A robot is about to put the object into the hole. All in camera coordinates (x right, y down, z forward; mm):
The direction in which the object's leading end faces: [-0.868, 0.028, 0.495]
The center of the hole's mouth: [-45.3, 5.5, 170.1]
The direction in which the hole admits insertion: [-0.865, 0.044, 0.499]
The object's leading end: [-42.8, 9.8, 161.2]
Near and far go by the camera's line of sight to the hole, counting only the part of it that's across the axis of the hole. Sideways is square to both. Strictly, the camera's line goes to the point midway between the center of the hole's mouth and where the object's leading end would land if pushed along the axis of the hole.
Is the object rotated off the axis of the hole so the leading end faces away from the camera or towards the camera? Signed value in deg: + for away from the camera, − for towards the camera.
0
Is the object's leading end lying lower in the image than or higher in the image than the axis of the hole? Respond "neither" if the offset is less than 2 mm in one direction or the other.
lower
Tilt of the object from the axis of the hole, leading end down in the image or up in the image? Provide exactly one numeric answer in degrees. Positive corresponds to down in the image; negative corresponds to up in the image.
-1
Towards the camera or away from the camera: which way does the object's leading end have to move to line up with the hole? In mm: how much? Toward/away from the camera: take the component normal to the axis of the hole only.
away, 6 mm
